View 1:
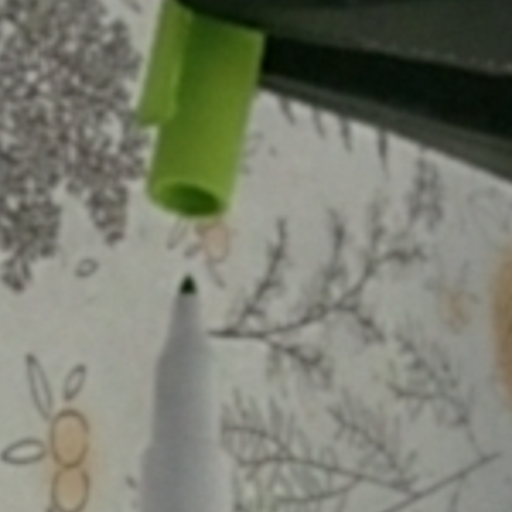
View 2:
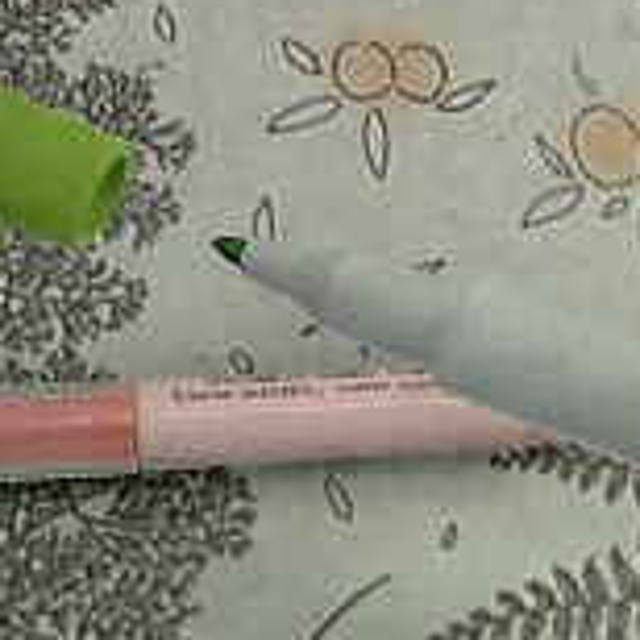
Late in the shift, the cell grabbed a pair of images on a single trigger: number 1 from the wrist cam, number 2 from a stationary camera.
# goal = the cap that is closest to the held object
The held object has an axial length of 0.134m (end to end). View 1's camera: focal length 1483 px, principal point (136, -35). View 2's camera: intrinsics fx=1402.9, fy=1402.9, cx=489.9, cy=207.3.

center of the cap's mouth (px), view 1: (187, 199)
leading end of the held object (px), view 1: (188, 274)
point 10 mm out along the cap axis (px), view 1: (172, 271)
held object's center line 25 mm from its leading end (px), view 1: (185, 472)
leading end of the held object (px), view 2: (212, 241)
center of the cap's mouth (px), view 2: (103, 197)
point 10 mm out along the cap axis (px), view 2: (205, 241)
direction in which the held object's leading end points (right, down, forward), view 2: [-0.92, -0.33, 0.20]
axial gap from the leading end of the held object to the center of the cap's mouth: 11 mm
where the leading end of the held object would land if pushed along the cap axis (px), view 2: (96, 192)
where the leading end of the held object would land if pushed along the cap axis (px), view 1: (205, 192)
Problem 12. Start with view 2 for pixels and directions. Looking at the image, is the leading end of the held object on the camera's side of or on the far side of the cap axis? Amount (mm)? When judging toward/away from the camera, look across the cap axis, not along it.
camera's side, 3 mm
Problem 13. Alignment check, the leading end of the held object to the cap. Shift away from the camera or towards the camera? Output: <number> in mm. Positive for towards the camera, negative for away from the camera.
-3
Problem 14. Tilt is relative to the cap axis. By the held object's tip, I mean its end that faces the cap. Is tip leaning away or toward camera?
away
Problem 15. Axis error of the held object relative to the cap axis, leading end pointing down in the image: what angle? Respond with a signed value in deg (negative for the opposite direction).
2.4
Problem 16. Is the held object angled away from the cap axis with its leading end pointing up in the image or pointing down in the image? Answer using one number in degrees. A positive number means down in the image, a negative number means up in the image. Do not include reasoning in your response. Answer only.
2.4
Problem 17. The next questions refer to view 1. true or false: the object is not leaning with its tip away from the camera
false
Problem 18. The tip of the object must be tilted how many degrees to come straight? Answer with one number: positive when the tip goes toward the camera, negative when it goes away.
+10.0°
